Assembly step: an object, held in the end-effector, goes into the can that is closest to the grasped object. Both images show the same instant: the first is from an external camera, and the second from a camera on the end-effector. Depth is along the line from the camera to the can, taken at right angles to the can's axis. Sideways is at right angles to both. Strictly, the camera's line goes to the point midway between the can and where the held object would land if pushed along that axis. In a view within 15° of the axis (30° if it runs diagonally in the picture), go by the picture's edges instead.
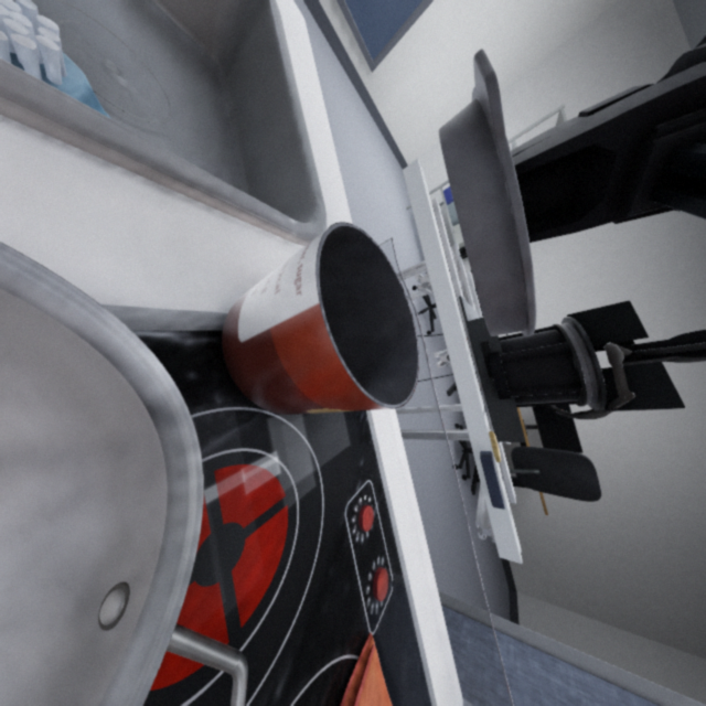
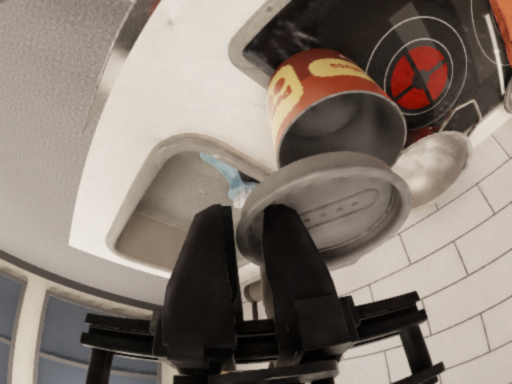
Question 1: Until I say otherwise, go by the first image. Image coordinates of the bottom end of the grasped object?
(466, 245)
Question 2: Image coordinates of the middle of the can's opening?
(383, 315)
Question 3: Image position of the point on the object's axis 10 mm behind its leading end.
(503, 229)
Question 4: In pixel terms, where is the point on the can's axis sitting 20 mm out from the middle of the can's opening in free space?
(440, 294)
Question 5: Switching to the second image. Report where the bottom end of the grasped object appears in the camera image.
(322, 212)
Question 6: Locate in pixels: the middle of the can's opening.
(345, 152)
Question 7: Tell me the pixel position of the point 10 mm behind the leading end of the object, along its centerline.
(328, 234)
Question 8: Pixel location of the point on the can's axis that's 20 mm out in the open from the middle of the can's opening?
(360, 185)
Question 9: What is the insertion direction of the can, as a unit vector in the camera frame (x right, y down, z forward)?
[-0.07, -0.77, 0.64]
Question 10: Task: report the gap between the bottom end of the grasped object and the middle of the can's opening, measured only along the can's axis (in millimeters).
29.3 mm
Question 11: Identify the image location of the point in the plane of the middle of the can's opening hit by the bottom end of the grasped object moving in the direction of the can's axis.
(306, 159)
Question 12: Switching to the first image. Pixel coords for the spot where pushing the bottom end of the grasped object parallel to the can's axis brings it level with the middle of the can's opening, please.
(387, 282)
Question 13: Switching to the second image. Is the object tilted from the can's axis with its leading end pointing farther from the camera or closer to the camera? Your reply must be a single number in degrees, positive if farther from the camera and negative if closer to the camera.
1
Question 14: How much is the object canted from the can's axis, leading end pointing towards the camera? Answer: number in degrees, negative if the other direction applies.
-1
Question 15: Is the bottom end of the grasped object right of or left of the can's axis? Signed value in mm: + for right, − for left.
-18.1
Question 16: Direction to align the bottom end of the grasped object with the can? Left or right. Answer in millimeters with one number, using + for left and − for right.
-18.1
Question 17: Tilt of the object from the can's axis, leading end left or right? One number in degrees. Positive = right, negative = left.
-1
